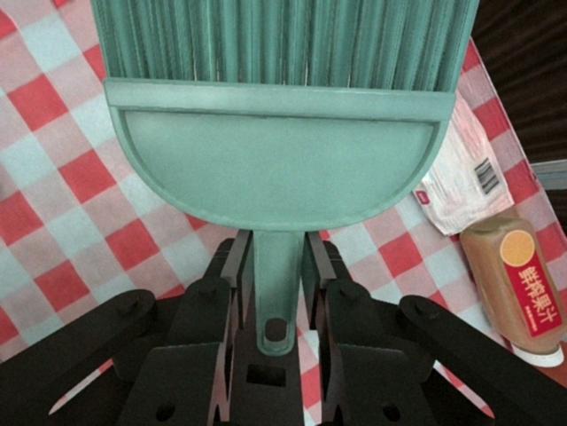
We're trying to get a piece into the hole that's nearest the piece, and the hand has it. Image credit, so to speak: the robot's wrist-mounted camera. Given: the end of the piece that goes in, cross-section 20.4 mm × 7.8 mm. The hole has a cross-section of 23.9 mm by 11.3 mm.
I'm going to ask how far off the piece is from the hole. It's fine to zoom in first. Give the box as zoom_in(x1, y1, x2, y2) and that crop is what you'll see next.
zoom_in(200, 246, 380, 426)
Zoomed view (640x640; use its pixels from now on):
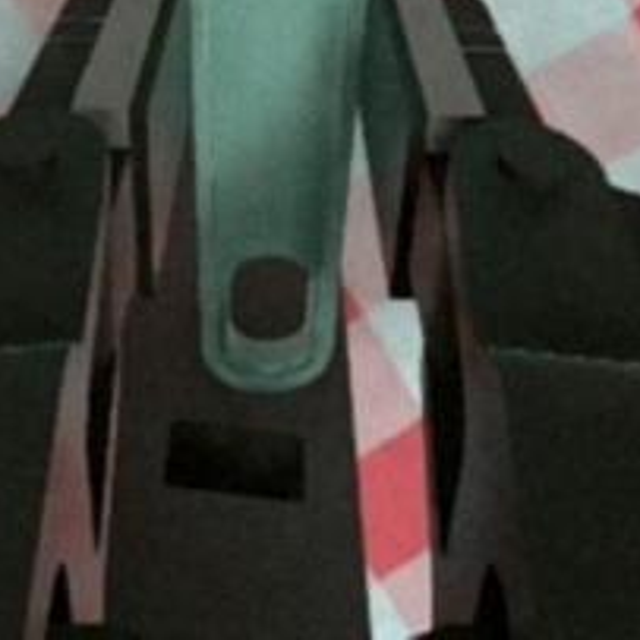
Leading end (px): (266, 371)
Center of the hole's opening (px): (236, 458)
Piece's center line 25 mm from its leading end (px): (270, 252)
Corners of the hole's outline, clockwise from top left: (171, 417), (303, 434), (305, 503), (162, 485)
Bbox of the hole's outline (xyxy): [162, 417, 305, 503]
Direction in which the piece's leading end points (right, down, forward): [-0.04, 0.93, 0.36]
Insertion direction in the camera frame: [-0.21, 0.91, 0.36]
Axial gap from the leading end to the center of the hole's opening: 22.6 mm
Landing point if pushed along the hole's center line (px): (240, 463)
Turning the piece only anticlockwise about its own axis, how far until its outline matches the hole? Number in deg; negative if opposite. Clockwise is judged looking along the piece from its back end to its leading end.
0
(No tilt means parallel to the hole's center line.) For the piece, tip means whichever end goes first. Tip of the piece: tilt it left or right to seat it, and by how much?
Left by 10°
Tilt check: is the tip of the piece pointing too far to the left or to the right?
right
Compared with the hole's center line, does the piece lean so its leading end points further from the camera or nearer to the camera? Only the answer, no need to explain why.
Further
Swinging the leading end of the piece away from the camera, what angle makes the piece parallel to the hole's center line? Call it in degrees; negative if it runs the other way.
-2
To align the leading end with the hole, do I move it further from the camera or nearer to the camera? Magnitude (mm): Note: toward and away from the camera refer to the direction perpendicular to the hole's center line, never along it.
0.5 mm further
